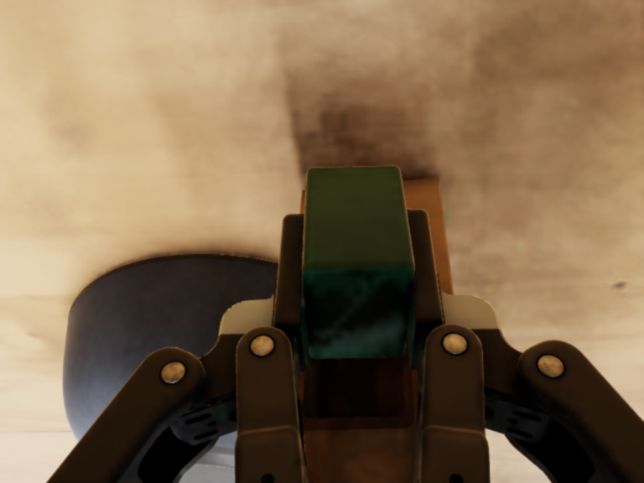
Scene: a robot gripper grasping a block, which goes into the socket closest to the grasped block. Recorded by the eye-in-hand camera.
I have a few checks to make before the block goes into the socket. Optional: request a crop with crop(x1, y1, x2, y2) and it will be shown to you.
crop(180, 140, 480, 440)
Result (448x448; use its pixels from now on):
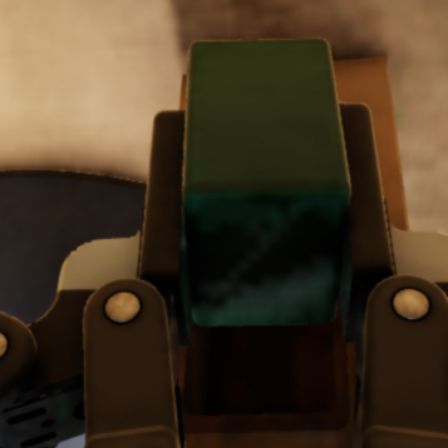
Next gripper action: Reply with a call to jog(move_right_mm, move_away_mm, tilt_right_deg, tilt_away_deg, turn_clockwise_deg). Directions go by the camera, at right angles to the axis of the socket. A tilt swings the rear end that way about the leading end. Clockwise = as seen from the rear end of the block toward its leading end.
jog(-3.2, -11.5, -8, -3, 3)
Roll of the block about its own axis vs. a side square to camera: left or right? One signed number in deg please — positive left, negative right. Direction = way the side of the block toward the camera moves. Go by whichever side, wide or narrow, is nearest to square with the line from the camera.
-2
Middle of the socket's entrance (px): (259, 313)
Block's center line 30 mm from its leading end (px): (262, 132)
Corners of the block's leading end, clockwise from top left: (197, 174), (318, 172), (336, 328), (193, 330)
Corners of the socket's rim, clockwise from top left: (195, 231), (327, 223), (337, 411), (181, 415)
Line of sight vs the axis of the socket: 32 deg
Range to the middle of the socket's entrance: 16.8 cm
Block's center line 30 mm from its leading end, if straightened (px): (238, 142)
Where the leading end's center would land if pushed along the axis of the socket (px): (264, 260)
